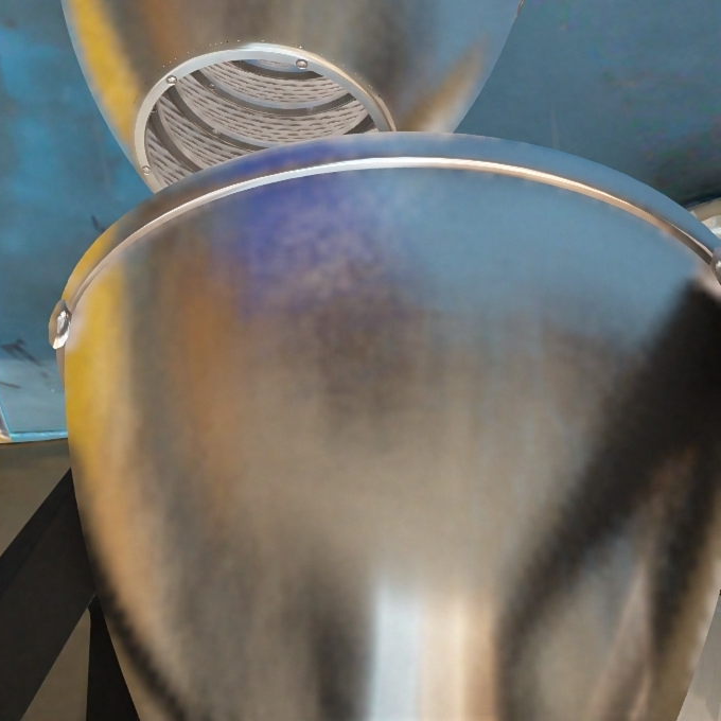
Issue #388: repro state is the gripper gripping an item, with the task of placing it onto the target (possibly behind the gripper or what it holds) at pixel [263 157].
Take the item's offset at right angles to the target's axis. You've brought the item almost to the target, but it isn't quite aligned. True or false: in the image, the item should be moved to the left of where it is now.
True

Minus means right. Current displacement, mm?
-16.8 mm

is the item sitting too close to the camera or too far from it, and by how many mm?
too far from the camera, 5.2 mm

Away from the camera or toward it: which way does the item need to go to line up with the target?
toward
